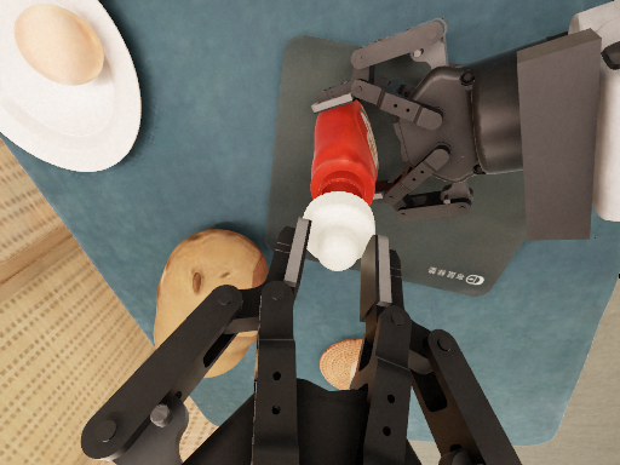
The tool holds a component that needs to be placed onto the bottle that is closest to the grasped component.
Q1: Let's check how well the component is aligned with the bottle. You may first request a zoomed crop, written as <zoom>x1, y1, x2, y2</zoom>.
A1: <zoom>270, 160, 420, 310</zoom>
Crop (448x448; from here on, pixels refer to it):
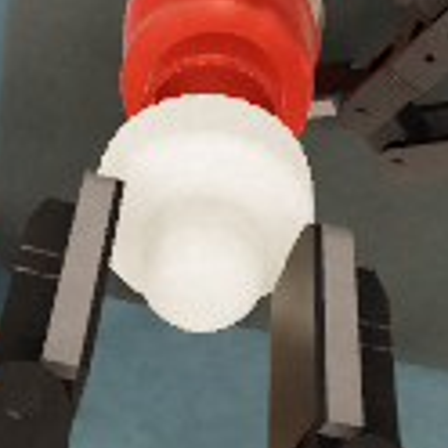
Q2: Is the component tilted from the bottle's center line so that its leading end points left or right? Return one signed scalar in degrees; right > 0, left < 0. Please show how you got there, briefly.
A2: Leading end at (203, 187)
30 mm back along its center line: (200, 292)
If it were straight, that would be at (191, 286)
The difference has a component of 10.3 px right
At about 6.41 px/mm, that's 10.3 / 6.41 = 1.6 mm
Its back end leans asin(1.6 / 30) = 3° that way, so its leading end points left
So: -3
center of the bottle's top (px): (211, 121)
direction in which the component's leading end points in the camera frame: [0.09, -0.57, 0.81]
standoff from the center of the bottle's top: 26.6 mm
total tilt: 4 degrees
